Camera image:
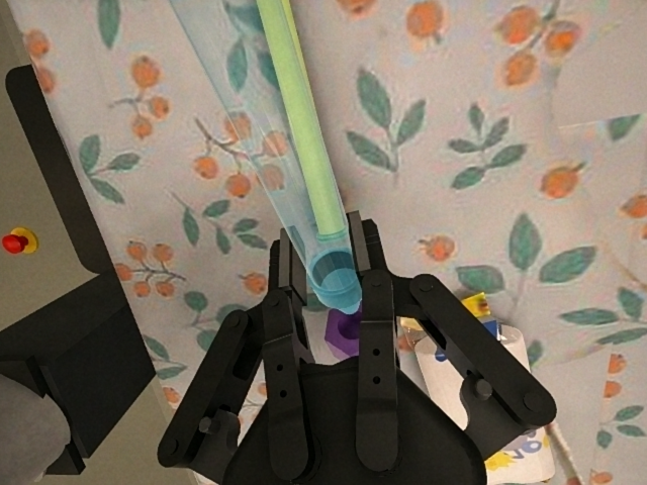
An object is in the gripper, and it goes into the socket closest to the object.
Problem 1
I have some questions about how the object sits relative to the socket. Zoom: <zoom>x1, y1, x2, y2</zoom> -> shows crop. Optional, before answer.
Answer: <zoom>260, 220, 430, 390</zoom>
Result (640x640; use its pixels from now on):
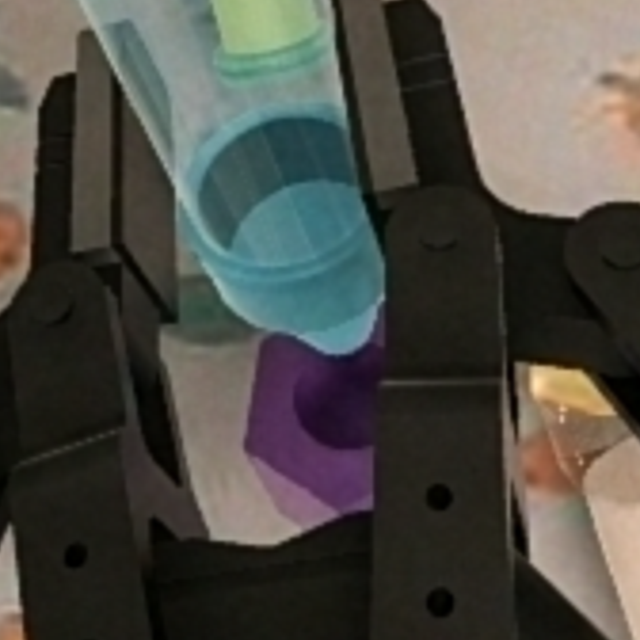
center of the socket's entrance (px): (351, 394)
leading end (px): (341, 327)
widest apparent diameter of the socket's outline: 119 px
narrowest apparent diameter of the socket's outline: 107 px
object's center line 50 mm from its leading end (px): (270, 153)
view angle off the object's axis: 32°
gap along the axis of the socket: 22 mm
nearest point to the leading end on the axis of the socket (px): (327, 332)
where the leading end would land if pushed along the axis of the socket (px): (364, 389)
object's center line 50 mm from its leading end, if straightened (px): (275, 149)
